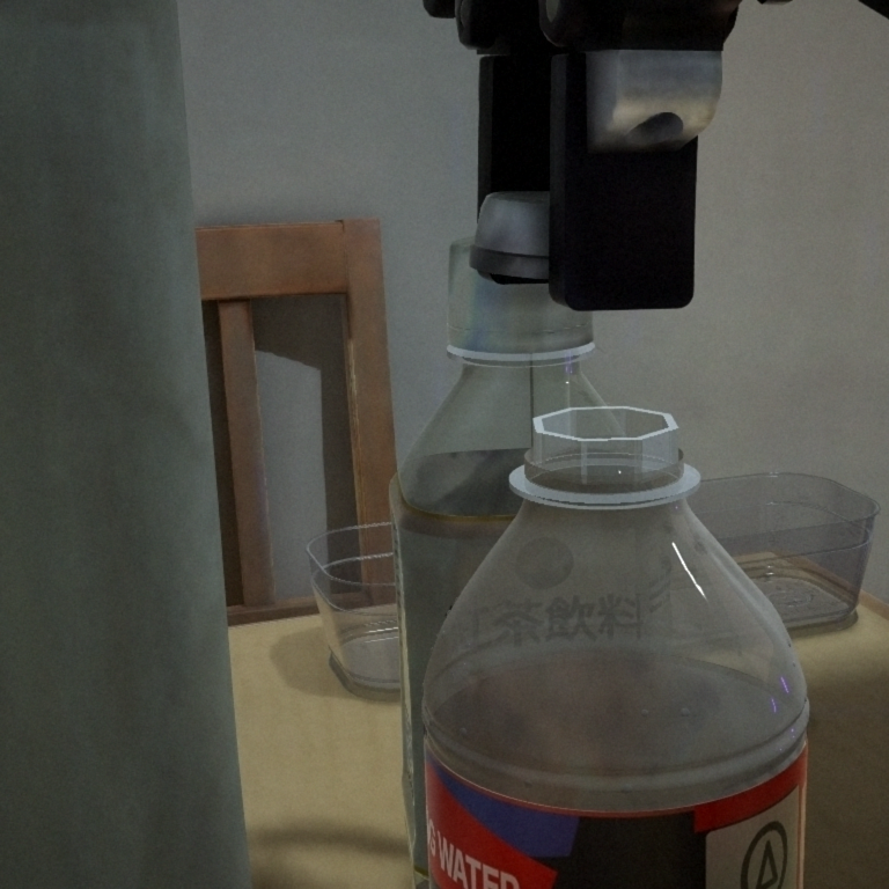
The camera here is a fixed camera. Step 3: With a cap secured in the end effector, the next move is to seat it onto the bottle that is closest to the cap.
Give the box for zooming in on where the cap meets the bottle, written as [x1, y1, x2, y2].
[340, 90, 710, 460]
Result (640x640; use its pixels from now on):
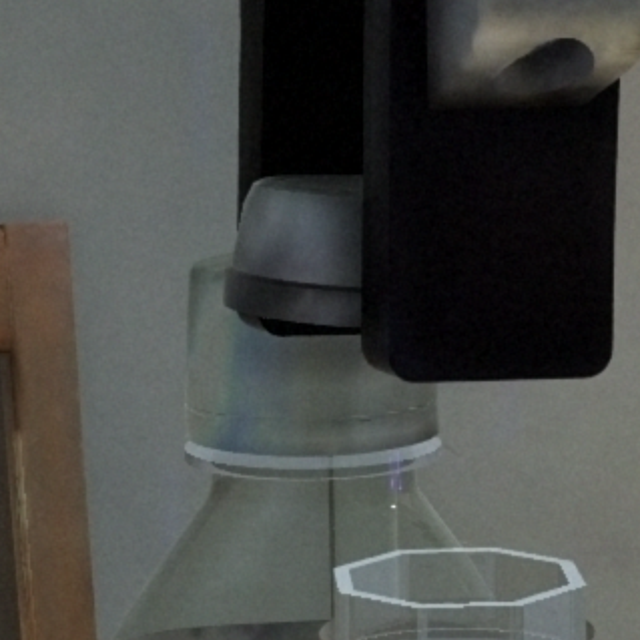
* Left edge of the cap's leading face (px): (222, 304)
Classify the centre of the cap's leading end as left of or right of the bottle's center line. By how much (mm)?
Left, 7 mm
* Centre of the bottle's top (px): (457, 575)
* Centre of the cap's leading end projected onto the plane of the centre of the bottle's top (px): (387, 571)
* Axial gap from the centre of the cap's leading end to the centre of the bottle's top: 25 mm
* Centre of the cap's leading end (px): (382, 311)
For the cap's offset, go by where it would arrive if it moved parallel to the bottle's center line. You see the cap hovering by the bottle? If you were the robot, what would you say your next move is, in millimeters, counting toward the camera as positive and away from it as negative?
+2 mm
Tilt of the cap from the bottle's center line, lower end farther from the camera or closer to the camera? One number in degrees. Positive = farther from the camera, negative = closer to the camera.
-2
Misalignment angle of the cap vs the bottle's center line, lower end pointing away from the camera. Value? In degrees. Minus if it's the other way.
-2
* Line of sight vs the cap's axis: 84°
